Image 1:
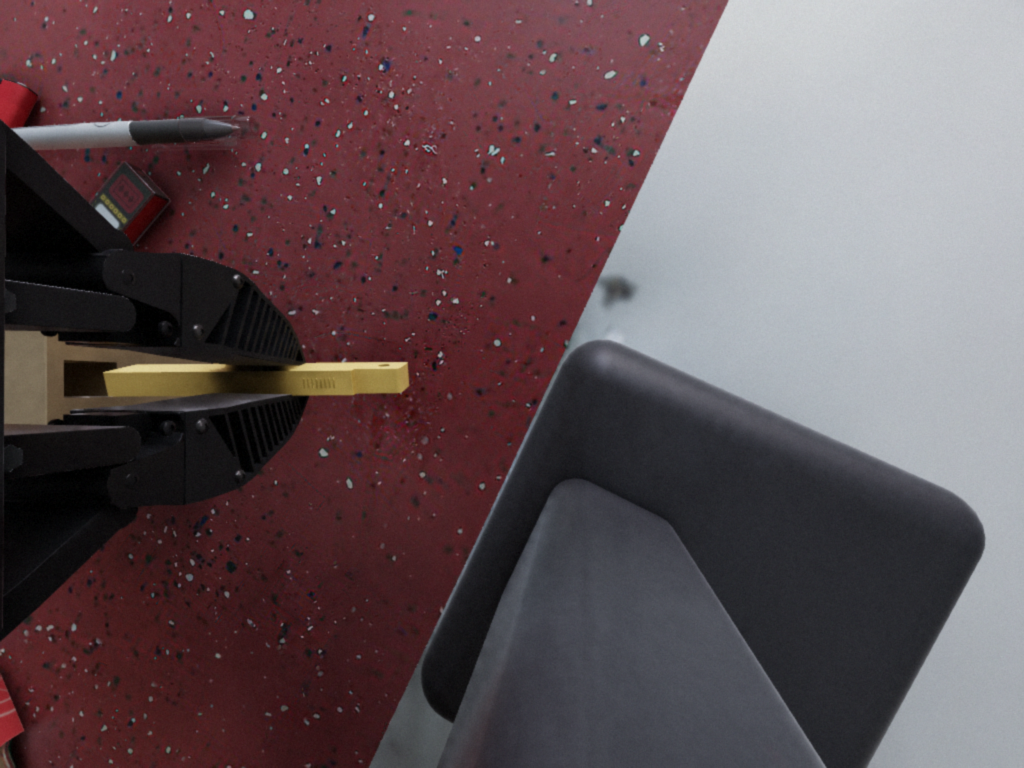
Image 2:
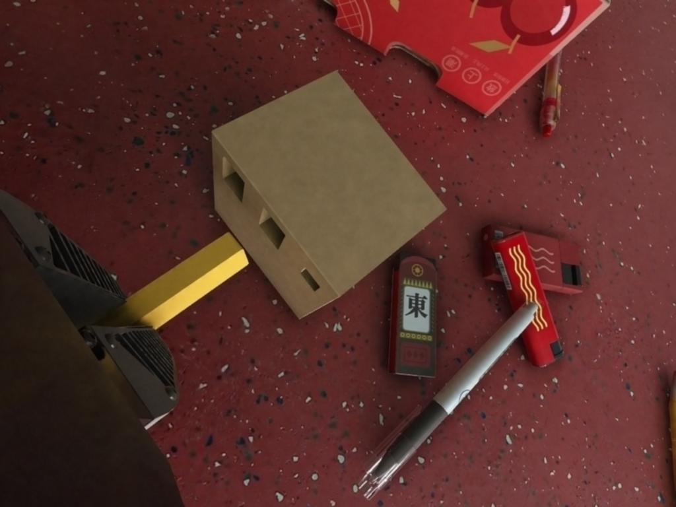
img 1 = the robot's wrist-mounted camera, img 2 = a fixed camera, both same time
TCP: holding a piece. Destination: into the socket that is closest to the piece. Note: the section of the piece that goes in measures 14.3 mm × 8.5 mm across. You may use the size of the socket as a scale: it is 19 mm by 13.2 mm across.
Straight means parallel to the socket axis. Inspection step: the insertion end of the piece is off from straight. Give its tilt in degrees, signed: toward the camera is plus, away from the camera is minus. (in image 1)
5°
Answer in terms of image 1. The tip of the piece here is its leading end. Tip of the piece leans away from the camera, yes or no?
No
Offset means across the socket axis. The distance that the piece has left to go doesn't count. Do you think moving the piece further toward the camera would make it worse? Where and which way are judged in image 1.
Yes
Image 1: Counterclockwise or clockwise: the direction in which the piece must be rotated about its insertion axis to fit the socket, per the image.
clockwise
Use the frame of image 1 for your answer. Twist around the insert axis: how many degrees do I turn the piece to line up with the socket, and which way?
13°, clockwise
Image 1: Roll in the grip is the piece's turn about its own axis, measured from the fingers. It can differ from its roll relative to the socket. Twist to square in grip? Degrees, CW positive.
+13°
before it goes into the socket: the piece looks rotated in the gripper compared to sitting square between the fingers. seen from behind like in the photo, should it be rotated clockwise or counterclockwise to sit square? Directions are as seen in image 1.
clockwise
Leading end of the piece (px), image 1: (121, 380)
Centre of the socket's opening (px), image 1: (91, 379)
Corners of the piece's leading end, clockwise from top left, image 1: (101, 372), (135, 364), (140, 386), (106, 396)
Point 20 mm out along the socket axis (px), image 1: (139, 379)
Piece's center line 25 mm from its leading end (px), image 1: (188, 379)
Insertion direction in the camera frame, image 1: [-0.99, 0.00, 0.14]
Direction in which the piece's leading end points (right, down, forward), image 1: [-1.00, 0.01, 0.06]
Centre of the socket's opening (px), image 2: (271, 229)
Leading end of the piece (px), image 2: (239, 248)
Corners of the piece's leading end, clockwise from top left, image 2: (229, 231), (243, 248), (249, 263), (236, 248)
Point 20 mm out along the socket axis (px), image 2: (226, 258)
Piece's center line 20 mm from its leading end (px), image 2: (191, 281)
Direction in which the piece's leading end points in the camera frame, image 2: [0.76, -0.58, 0.31]
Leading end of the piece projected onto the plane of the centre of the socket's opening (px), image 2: (271, 227)
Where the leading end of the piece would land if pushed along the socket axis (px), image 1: (87, 380)
